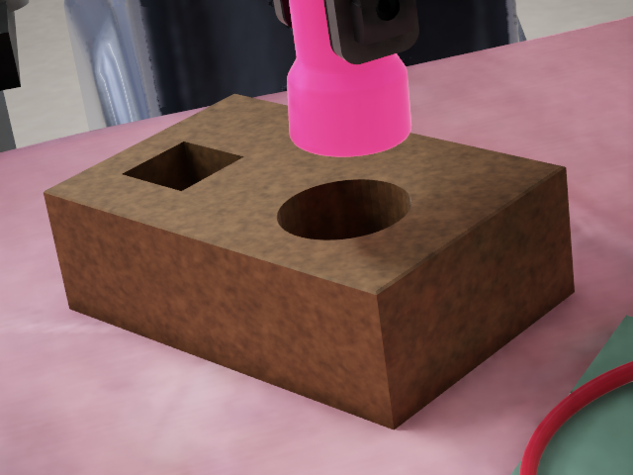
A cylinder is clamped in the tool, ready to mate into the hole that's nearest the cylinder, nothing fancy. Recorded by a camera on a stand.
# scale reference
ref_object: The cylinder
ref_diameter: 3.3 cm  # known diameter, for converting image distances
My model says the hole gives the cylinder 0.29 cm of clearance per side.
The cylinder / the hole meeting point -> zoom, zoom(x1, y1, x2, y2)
zoom(220, 0, 560, 340)
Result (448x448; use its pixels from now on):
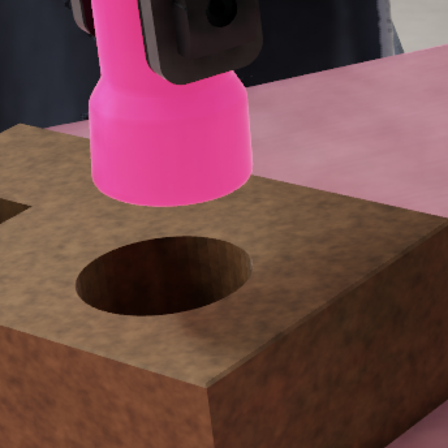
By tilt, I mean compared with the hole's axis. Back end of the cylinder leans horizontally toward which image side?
Right
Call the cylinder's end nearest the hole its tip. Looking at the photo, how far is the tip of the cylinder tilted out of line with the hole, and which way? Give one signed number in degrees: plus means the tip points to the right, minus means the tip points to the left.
-4°
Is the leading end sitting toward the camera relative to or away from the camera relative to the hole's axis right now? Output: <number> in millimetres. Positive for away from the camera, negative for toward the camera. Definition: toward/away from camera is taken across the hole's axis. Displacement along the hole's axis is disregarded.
-15
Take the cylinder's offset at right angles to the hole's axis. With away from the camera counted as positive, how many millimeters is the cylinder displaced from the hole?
-15 mm
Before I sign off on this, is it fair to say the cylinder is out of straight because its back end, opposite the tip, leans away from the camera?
Yes
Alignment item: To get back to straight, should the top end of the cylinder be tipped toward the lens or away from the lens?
The top end should be tipped 2° toward the lens.
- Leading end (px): [172, 180]
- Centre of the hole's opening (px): [163, 274]
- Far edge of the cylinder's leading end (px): [168, 152]
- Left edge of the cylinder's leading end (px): [93, 186]
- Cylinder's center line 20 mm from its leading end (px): [167, 87]
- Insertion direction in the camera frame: [0.13, 0.89, 0.44]
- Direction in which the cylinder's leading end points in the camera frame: [0.07, 0.91, 0.41]
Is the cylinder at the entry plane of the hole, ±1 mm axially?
No
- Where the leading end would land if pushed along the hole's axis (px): [188, 302]
